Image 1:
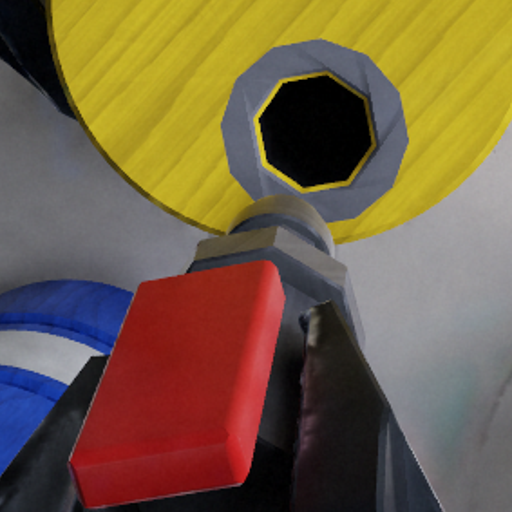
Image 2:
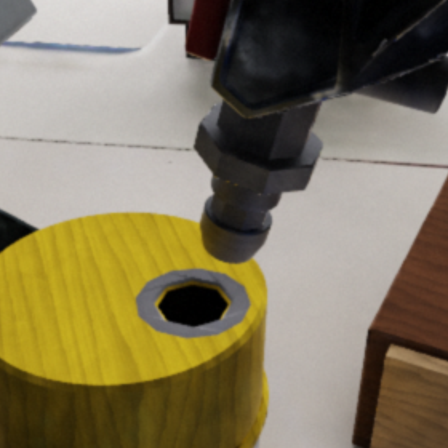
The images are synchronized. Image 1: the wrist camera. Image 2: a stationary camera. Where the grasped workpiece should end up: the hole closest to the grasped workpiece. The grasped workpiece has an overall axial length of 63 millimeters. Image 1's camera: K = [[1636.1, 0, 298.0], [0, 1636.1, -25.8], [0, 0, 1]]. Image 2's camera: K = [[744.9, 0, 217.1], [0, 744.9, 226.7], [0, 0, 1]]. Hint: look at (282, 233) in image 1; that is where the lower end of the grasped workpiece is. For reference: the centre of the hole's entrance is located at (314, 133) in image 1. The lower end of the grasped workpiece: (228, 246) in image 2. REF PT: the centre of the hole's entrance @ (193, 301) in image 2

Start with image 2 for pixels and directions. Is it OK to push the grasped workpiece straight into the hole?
Not yet. Swing the grasped workpiece's rear end 12.4° left and 6.4° away from the camera, pivoting on its leading end. Shift the grasped workpiece 6.5 mm left and 6.0 mm away from the camera. Then push it straight in.
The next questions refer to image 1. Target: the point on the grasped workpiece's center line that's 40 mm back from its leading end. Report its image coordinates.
(236, 435)
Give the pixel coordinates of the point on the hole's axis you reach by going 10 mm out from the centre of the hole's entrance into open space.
(305, 145)
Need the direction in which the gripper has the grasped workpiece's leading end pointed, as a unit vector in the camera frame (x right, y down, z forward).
[0.09, -0.29, 0.95]
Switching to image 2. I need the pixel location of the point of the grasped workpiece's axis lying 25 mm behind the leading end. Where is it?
(264, 127)
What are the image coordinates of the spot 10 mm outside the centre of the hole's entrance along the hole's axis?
(192, 258)
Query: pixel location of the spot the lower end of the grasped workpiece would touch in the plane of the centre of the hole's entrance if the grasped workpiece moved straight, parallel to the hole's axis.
(226, 320)
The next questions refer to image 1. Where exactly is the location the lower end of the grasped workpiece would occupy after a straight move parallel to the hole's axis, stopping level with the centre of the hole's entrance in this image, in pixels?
(299, 204)
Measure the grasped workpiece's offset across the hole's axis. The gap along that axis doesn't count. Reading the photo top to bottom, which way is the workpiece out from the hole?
Toward the bottom
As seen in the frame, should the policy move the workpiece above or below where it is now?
Above
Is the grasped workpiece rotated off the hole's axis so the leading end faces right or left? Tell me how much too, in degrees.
Left, 1.0°
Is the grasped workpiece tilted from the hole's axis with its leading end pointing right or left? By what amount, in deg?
Left, 1.0°
